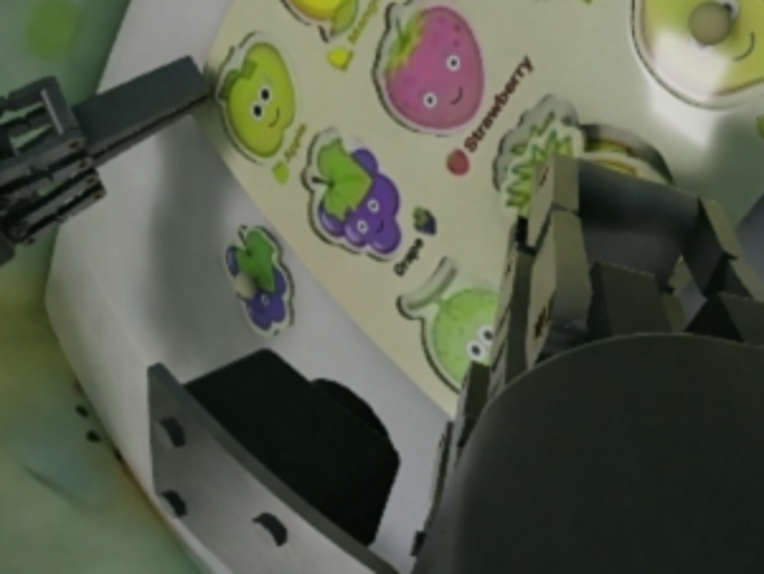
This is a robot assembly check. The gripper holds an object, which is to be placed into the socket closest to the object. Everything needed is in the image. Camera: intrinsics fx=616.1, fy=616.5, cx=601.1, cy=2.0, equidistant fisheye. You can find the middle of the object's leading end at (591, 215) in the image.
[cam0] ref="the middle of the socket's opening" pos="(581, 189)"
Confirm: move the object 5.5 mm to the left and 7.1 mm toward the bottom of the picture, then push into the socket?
Not yet. That move goes the wrong way. Tilt the object's tail end 5 degrees to the right, pivoting on its leading end. Move the object 5.5 mm to the left and 7.1 mm toward the top of the picture. Then guide it straight in.
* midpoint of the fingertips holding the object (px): (556, 212)
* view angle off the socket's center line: 24 degrees
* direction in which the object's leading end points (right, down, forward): [0.40, 0.12, 0.91]
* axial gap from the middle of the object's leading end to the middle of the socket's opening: 5.4 mm
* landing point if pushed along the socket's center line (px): (597, 211)
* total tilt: 5 degrees
